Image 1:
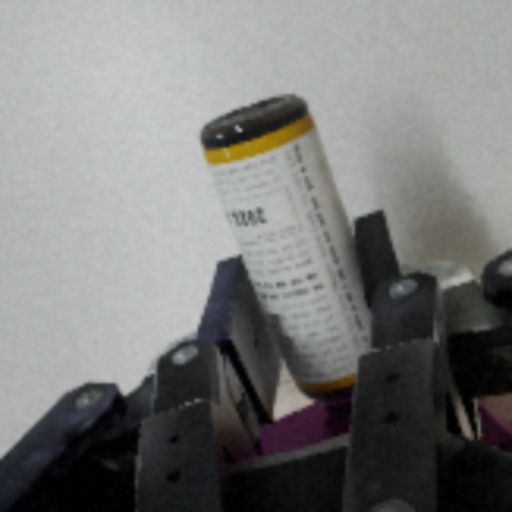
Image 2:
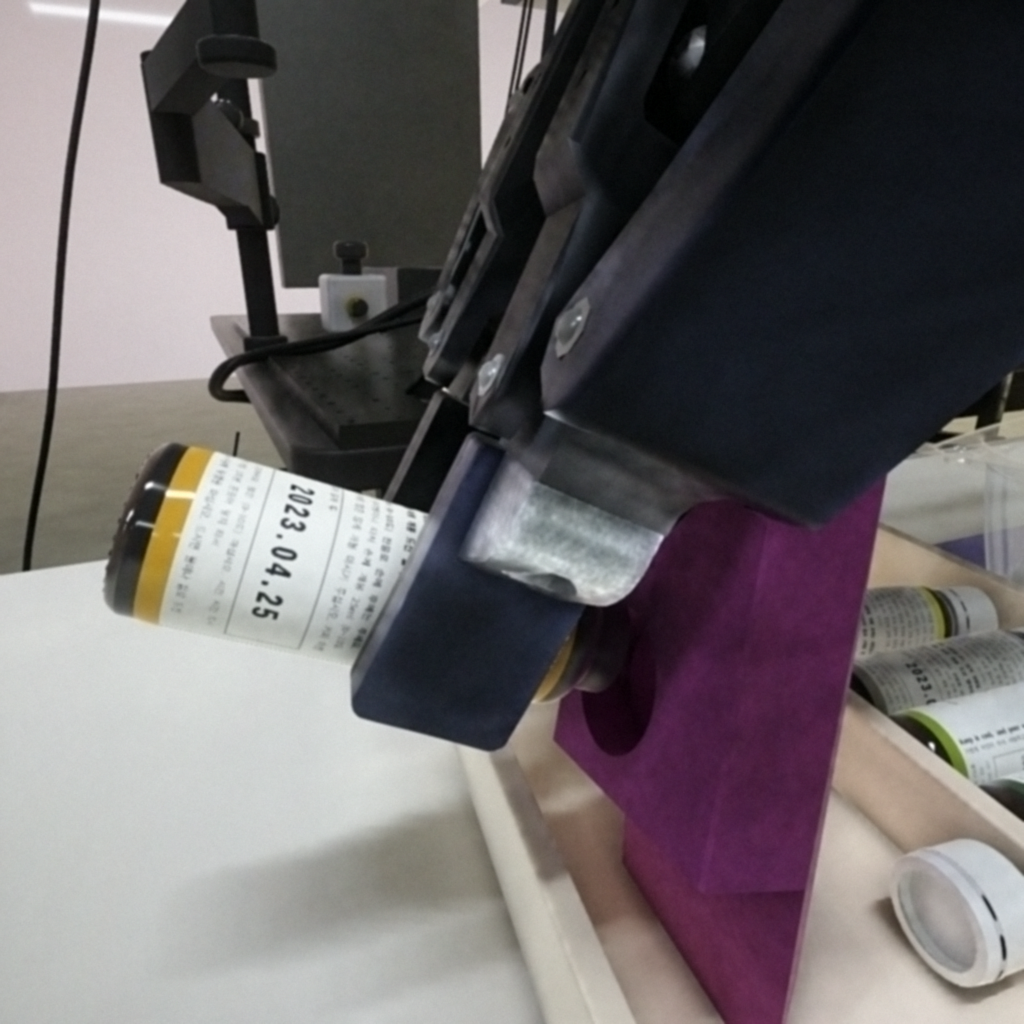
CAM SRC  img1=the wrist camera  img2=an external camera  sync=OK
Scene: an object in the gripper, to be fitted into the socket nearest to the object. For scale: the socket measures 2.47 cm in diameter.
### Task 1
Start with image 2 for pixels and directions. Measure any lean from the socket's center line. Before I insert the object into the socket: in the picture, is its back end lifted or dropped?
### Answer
Lifted
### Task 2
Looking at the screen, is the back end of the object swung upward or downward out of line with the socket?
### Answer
upward
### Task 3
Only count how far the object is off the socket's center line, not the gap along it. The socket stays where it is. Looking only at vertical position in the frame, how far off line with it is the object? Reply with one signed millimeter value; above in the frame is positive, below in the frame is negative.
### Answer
+5.7 mm
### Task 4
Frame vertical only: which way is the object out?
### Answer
Toward the top
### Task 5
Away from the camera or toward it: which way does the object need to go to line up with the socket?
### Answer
away
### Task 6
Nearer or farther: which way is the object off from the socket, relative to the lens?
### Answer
Nearer
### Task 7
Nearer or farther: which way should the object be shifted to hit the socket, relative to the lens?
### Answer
Farther
